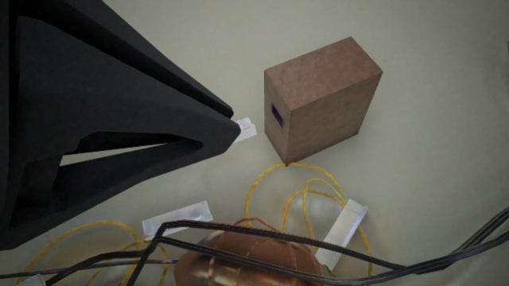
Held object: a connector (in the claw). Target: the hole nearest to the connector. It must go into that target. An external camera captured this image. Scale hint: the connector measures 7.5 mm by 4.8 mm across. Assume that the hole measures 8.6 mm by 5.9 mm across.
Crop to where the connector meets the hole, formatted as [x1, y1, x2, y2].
[210, 80, 310, 180]
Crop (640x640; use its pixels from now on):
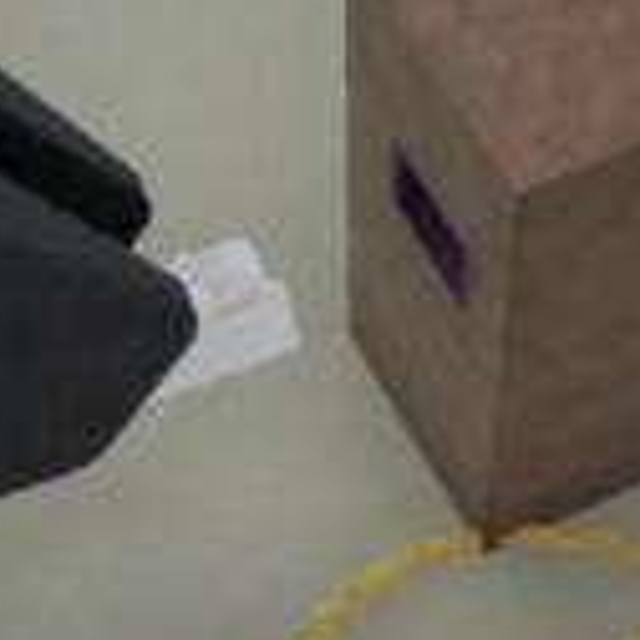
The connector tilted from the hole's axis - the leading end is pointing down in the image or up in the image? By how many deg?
Down, 2.3°
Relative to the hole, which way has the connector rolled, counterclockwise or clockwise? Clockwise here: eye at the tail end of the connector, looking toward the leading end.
Counterclockwise
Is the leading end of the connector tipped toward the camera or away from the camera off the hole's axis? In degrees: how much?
Toward, 6.5°
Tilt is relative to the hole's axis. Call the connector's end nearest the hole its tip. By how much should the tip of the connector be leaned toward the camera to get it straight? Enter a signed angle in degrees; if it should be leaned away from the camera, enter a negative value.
-6.5°
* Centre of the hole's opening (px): (429, 226)
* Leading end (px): (276, 285)
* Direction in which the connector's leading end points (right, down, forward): [0.93, -0.35, 0.10]
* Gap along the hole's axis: 10.5 mm
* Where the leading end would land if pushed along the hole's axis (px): (426, 221)
